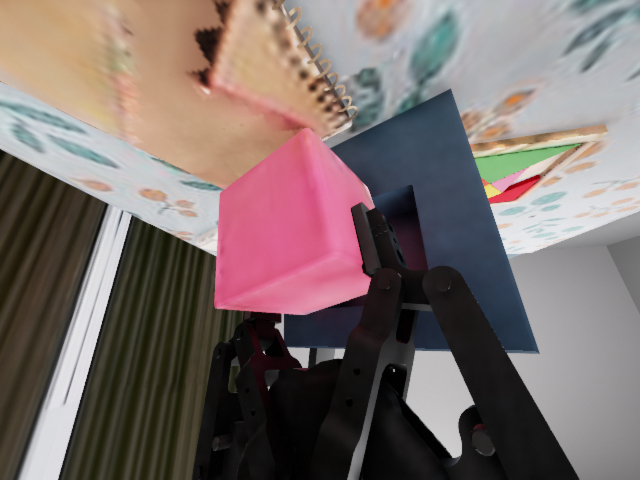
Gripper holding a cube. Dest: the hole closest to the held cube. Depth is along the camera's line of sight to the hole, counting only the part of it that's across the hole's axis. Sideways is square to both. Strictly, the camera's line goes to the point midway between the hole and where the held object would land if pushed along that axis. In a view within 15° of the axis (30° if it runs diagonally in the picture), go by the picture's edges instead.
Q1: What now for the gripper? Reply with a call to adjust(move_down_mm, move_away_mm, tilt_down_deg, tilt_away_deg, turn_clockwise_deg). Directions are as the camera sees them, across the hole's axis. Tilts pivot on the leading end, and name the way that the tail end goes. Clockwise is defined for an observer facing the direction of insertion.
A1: adjust(-9.9, -17.2, 2, -2, 12)

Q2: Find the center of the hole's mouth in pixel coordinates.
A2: (364, 249)

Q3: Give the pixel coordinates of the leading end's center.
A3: (336, 251)

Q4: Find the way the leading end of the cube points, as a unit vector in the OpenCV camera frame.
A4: [0.56, 0.31, 0.77]

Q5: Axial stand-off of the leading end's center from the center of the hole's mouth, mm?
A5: 2 mm

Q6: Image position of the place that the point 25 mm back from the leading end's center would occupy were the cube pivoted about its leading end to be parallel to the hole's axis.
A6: (316, 241)

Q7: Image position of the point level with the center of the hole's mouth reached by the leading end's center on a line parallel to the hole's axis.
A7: (338, 251)
